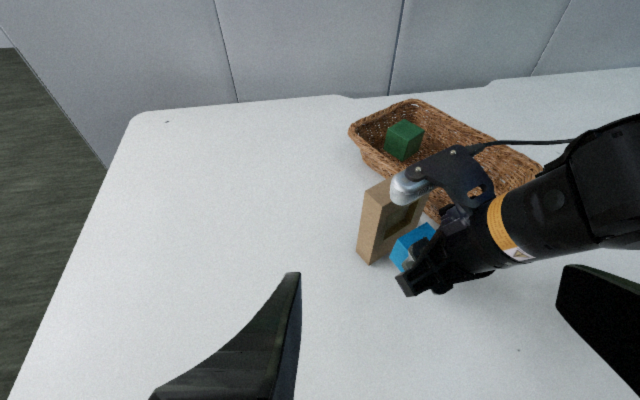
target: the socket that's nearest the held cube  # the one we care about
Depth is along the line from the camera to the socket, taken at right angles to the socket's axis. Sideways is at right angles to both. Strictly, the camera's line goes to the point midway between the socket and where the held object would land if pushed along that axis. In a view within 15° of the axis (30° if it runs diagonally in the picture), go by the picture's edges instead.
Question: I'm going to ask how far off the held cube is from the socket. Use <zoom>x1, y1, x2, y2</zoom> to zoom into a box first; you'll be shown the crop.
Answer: <zoom>330, 200, 440, 310</zoom>
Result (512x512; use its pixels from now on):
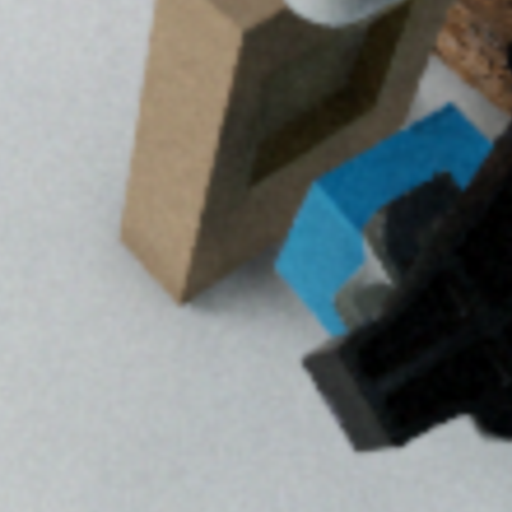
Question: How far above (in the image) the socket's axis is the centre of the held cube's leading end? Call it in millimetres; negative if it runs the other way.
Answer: -12.6
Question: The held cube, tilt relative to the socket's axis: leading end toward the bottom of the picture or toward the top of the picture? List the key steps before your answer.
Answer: Leading end at (359,185)
10 mm back along its center line: (383,213)
If it were straight, that would be at (385,210)
The difference has a component of 3.2 px toward the bottom of the picture
At about 3.64 px/mm, that's 3.2 / 3.64 = 0.9 mm
Its back end leans asin(0.9 / 10) = 5° that way, so its leading end points toward the top of the picture
Final answer: up
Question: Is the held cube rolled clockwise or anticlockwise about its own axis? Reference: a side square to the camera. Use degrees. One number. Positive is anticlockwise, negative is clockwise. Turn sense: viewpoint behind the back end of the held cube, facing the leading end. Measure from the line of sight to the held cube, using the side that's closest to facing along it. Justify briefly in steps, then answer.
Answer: Across its leading end, its midline runs from (291,225) to (424,147)
Square to the camera, that would run from (291,241) to (428,129)
So it's rolled about 31° clockwise
Final answer: -31
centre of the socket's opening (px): (328,95)
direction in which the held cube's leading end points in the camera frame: [-0.52, -0.69, 0.50]
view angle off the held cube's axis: 75°
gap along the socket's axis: 23.8 mm
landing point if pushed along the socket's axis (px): (299,129)
